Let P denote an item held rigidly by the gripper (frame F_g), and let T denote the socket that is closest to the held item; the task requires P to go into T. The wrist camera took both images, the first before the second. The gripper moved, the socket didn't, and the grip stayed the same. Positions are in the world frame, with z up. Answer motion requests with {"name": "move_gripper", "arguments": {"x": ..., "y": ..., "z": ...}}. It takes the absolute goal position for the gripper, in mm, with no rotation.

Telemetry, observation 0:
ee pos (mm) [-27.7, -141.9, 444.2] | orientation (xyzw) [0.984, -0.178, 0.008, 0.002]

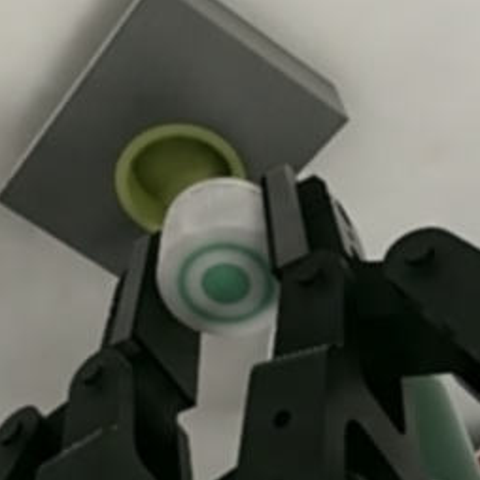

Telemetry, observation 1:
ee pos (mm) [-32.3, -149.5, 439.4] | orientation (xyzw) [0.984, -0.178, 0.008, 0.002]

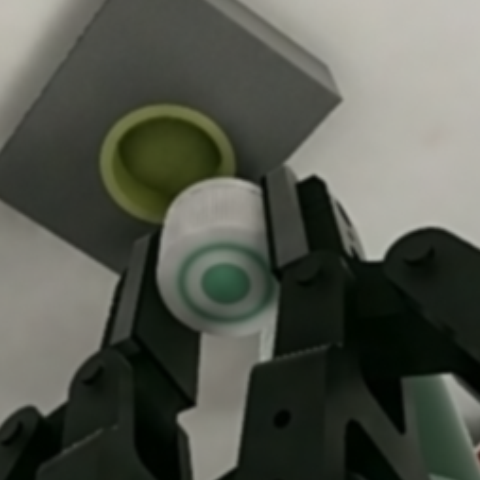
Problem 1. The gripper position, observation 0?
[-27.7, -141.9, 444.2]
